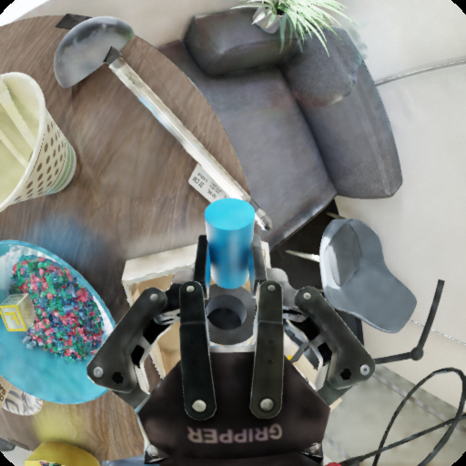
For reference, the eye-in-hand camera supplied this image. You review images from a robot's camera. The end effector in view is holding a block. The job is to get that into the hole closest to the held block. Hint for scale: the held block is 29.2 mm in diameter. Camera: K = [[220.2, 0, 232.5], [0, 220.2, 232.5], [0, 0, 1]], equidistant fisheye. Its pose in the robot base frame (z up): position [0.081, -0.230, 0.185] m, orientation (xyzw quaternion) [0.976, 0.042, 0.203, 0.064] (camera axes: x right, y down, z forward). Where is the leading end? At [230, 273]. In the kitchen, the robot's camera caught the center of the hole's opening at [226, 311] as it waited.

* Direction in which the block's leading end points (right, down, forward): [0.00, 0.72, 0.69]
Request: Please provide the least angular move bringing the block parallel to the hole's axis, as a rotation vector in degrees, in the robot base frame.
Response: [1, 4, -5]
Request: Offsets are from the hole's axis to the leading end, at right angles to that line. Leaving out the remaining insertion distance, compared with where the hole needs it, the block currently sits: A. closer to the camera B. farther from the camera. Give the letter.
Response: B
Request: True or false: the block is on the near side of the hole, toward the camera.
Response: False
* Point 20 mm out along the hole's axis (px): [228, 299]
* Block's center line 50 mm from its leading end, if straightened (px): [239, 224]
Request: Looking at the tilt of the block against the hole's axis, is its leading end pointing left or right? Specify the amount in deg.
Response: Right, 6°
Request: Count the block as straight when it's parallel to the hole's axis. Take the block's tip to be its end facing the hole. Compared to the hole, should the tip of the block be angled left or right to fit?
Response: Left.
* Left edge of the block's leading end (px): [211, 270]
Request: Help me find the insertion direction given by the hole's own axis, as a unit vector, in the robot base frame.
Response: [0.20, -0.80, -0.56]
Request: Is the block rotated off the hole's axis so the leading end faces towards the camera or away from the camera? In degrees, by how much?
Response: Away, 2°
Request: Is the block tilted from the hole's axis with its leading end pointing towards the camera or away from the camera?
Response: Away
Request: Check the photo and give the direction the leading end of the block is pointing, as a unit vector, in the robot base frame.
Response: [0.31, -0.79, -0.53]
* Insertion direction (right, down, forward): [-0.12, 0.73, 0.68]
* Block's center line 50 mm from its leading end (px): [229, 224]
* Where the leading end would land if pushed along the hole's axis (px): [226, 293]
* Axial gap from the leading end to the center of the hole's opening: 29.5 mm
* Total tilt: 7°
